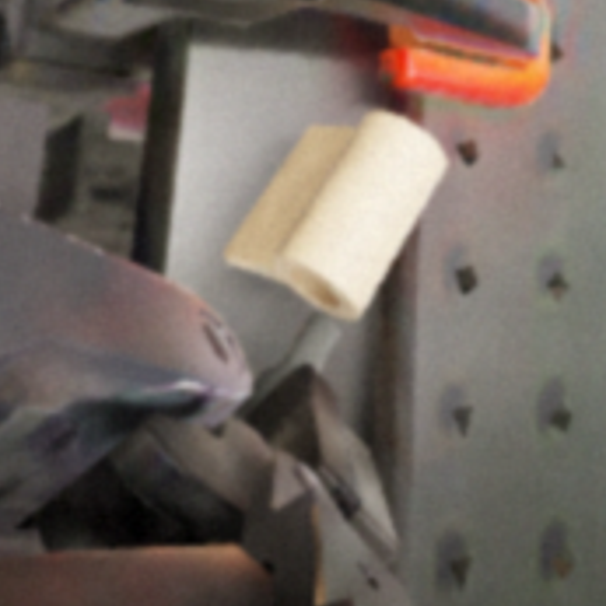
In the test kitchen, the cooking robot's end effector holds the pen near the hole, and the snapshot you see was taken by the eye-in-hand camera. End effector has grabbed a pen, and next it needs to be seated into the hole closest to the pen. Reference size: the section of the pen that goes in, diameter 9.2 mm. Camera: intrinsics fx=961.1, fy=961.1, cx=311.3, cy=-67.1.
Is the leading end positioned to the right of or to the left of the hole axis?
Right

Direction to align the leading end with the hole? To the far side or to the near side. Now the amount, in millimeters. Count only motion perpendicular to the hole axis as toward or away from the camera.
1.6 mm to the near side
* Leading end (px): [324, 322]
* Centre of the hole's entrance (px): [314, 288]
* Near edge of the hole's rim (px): [318, 281]
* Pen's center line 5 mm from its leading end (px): [309, 348]
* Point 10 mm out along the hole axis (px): [283, 340]
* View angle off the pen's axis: 70°
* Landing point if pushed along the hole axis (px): [334, 305]
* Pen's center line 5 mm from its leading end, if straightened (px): [309, 349]
